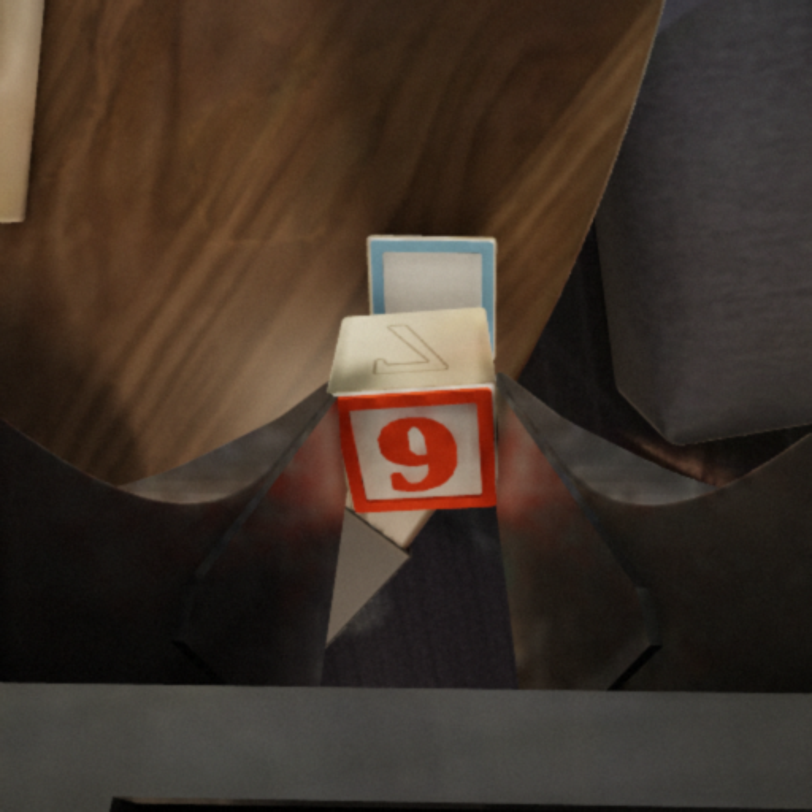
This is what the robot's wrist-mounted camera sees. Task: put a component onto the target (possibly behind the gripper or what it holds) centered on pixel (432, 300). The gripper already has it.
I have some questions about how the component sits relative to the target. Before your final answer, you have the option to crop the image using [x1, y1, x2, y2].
[240, 160, 610, 530]
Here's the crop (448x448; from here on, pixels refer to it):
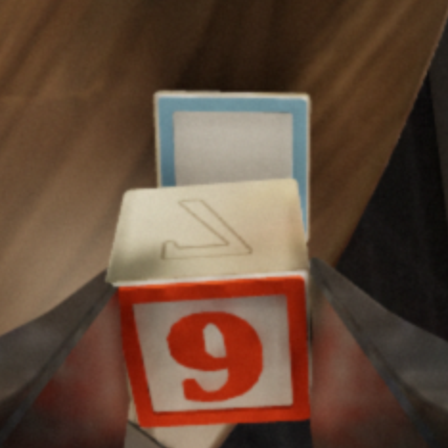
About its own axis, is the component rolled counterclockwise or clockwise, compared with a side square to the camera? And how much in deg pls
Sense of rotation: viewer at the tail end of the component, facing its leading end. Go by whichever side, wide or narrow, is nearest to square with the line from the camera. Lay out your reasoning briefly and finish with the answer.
Across its leading end, its midline runs from (137, 260) to (300, 248)
Square to the camera, that would run from (136, 253) to (299, 256)
So it's rolled about 6° counterclockwise
Answer: counterclockwise, 6°
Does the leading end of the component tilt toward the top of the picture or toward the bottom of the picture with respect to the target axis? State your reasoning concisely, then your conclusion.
Leading end at (217, 254)
20 mm back along its center line: (216, 325)
If it were straight, that would be at (217, 284)
The difference has a component of 43.6 px toward the bottom of the picture
At about 6.02 px/mm, that's 43.6 / 6.02 = 7.2 mm
Its tail end leans asin(7.2 / 20) = 21° that way, so its leading end points toward the top of the picture
Answer: up
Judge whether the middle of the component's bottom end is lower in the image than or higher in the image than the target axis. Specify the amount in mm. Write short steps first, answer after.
Leading end at (217, 254), target at (233, 170)
Gap along the axis ≈ 14.7 mm
Pushed straight on, it lands at (217, 237)
Its miss has a component of 66.9 px toward the bottom of the picture
Scale that way ≈ 5.1 px/mm
Offset = 66.9 / 5.1 = 13.1 mm
Answer: lower, 13.1 mm
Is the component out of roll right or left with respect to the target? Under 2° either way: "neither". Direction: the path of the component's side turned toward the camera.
left
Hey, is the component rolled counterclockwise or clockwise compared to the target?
counterclockwise
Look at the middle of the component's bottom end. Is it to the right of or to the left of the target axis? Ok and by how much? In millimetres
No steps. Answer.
left, 2.9 mm
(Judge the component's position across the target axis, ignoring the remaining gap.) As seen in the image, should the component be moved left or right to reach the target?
Right
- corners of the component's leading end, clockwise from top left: (123, 188), (296, 174), (302, 314), (148, 324)
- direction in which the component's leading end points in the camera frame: [0.03, -0.61, 0.79]
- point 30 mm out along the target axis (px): (236, 196)
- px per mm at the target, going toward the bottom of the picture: 5.2
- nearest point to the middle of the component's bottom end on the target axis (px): (234, 181)
